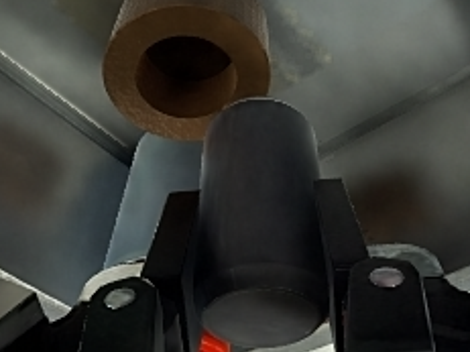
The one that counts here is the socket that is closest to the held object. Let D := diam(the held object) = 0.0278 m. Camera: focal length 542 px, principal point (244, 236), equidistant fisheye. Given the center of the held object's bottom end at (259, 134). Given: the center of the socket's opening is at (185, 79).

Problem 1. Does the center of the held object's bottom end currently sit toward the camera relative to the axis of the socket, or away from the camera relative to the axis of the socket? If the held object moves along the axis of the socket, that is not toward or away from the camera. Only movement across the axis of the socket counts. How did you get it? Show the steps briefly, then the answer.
Leading end at (259, 134), socket at (185, 79)
Gap along the axis ≈ 20.2 mm
Pushed straight in, it lands at (257, 87)
Its miss has a component of 5.5 px away from the camera
Scale that way ≈ 2.88 px/mm
Offset = 5.5 / 2.88 = 1.9 mm
=> Away

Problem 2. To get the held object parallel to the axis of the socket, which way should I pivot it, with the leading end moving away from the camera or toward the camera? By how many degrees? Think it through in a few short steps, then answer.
Leading end at (259, 134)
50 mm back along its center line: (261, 301)
If it were straight, that would be at (266, 304)
The difference has a component of 3.3 px toward the camera
At about 2.71 px/mm, that's 3.3 / 2.71 = 1.2 mm
Its rear end leans asin(1.2 / 50) = 1° that way, so its leading end points away from the camera
=> Toward, 1°

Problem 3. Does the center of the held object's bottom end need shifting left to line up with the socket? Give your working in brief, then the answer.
Leading end at (259, 134), socket at (185, 79)
Gap along the axis ≈ 20.2 mm
Pushed straight in, it lands at (257, 87)
Its miss has a component of 72.6 px right
Scale that way ≈ 3.59 px/mm
Offset = 72.6 / 3.59 = 20.2 mm
=> Yes

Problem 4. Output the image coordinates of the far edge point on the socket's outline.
(186, 118)

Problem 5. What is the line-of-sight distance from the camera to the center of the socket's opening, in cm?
15.3 cm

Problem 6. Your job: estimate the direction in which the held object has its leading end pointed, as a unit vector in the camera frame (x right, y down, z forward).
[0.01, -0.77, 0.64]

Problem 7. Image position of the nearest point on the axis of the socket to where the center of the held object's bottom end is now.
(179, 125)

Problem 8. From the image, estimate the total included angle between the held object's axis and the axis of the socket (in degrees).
2°
